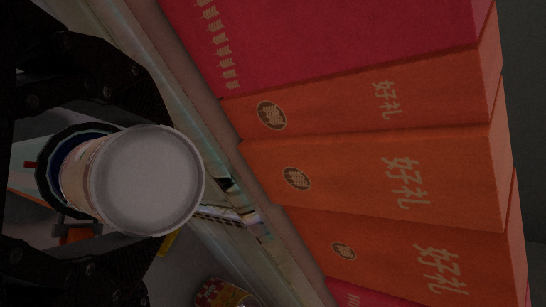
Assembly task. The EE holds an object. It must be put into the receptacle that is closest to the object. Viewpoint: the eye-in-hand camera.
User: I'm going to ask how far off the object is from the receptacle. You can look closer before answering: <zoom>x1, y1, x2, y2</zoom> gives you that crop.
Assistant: <zoom>0, 37, 270, 307</zoom>
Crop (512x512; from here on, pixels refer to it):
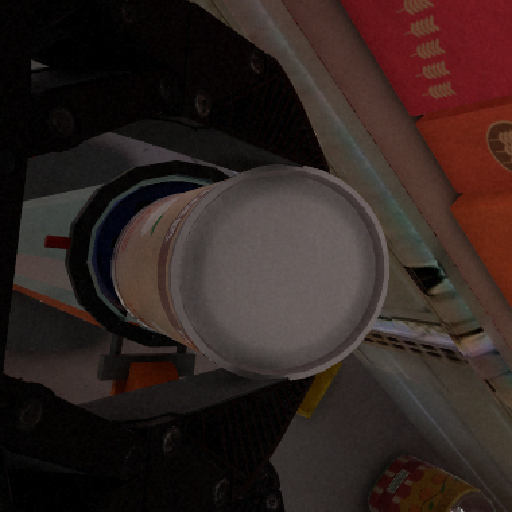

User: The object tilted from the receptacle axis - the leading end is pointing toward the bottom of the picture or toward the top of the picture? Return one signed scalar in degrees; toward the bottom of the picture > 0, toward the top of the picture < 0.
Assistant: 0.6

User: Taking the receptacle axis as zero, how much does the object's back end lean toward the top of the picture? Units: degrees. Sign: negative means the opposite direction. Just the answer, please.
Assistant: 0.6

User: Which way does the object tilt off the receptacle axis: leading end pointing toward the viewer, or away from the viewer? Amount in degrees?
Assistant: 5.8° away

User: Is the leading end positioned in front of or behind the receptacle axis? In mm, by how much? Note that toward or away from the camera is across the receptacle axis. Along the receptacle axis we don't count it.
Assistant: 4.4 mm behind

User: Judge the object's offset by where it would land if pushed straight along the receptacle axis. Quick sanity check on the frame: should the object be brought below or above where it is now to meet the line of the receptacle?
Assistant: Above

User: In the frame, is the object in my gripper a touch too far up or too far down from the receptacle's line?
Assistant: down

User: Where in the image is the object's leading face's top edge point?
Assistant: (208, 192)

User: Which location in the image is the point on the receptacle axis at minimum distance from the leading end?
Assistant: (188, 254)

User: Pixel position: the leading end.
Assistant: (198, 264)

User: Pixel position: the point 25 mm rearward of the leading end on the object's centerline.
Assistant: (214, 265)

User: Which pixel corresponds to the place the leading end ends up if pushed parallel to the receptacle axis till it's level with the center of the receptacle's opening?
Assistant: (192, 264)

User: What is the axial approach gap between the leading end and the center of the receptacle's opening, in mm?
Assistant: 6.6

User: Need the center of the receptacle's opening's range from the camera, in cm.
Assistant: 28.9 cm
